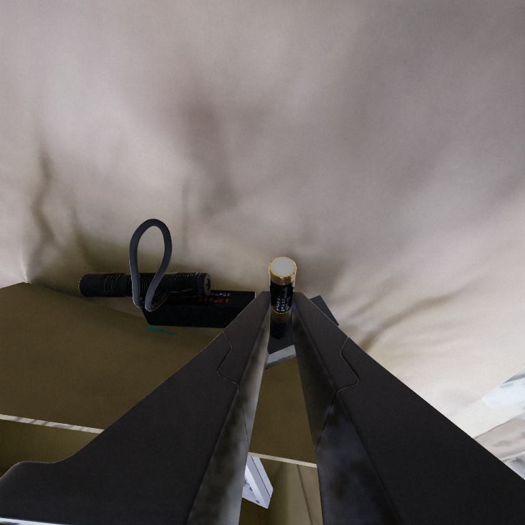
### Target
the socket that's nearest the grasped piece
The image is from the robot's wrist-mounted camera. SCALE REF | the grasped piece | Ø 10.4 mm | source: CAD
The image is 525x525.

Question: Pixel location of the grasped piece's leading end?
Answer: (280, 315)
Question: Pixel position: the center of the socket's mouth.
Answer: (277, 328)
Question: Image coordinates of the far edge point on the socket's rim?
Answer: (280, 319)
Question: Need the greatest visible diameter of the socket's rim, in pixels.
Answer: 21
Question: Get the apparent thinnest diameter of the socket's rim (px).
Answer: 19
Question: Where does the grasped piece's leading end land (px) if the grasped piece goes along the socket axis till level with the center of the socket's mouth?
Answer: (279, 321)
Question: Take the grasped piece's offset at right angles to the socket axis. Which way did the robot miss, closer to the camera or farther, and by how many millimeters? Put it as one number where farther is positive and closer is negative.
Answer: +4.4 mm
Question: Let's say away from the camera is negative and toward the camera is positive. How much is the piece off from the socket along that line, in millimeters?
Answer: -4.4 mm
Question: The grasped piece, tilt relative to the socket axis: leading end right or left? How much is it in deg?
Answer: 5.7 degrees right
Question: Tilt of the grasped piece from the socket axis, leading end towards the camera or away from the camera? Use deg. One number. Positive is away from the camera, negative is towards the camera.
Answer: 2.0
